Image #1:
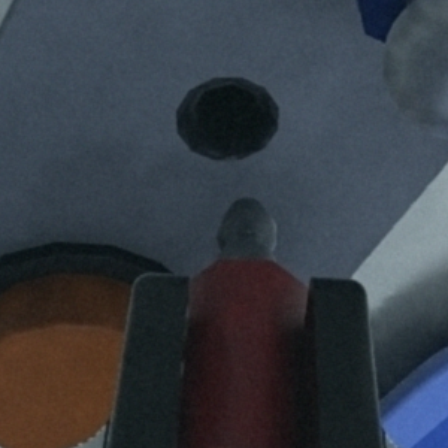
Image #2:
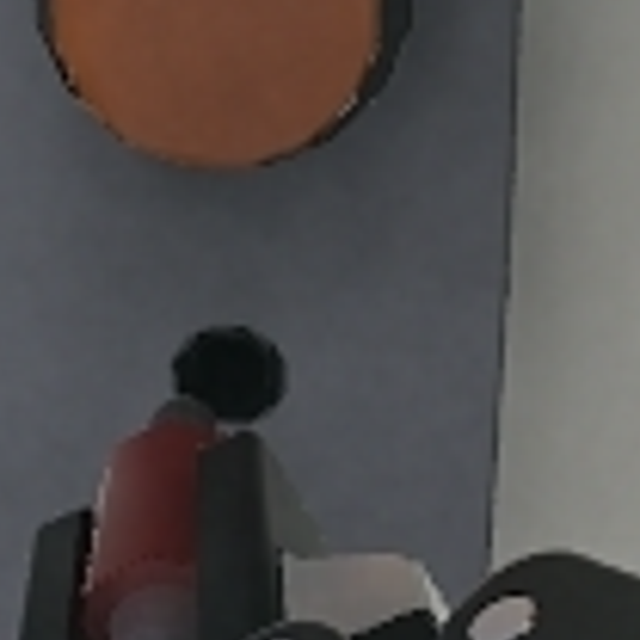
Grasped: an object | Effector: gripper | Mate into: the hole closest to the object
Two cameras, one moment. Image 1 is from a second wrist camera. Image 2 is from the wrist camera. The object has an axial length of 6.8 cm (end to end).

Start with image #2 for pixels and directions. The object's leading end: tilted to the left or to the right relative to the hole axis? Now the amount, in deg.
Left, 3 deg
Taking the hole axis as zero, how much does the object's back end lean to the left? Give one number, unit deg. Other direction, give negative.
-3
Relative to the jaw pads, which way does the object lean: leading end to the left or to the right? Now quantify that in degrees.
0 deg
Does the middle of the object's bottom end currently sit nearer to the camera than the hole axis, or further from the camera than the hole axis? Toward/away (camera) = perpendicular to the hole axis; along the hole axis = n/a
Nearer
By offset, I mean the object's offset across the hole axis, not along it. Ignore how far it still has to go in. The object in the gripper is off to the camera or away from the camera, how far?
To the camera, 2.4 mm.
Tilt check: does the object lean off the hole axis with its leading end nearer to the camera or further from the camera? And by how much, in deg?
Further, 3 deg
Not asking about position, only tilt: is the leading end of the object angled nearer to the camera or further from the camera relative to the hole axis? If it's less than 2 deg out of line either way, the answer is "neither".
Further
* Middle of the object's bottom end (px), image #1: (247, 209)
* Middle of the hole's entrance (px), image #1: (227, 120)
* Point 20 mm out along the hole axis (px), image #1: (234, 208)
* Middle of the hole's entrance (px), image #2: (228, 377)
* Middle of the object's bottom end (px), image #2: (184, 412)
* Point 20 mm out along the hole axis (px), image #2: (216, 457)
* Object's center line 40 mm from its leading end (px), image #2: (169, 596)
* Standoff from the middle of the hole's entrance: 14.9 mm
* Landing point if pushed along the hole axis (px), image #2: (196, 355)
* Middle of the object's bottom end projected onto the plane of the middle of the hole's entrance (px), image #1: (241, 145)
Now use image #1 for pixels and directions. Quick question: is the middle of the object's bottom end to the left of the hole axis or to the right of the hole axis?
Right
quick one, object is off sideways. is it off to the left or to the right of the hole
to the right
